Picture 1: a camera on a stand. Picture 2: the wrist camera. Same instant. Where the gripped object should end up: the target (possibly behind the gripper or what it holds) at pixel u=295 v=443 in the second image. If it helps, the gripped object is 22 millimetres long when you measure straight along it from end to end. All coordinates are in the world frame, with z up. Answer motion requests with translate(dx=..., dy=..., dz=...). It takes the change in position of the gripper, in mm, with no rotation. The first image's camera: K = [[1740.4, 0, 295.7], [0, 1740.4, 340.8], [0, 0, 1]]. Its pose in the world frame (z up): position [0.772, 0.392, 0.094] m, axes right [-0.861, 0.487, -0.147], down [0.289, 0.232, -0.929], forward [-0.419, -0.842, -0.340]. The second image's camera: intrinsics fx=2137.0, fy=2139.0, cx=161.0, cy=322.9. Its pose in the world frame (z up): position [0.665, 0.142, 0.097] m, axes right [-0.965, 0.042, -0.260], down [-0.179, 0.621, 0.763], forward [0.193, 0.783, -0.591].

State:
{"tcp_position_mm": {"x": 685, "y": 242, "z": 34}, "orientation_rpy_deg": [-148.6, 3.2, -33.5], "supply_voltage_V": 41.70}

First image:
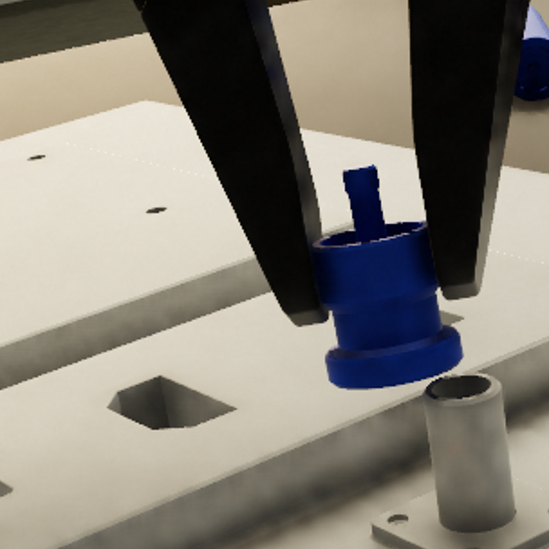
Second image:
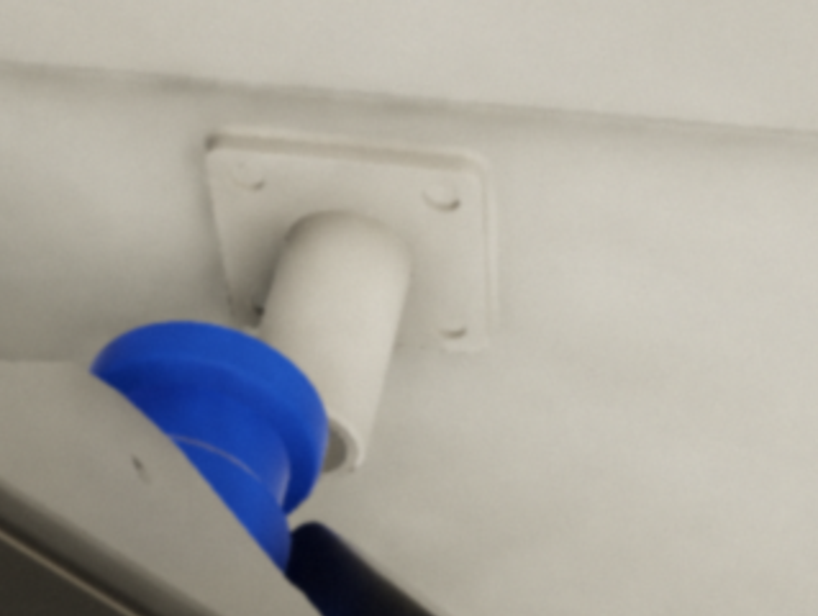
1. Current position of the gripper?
{"x": 685, "y": 242, "z": 34}
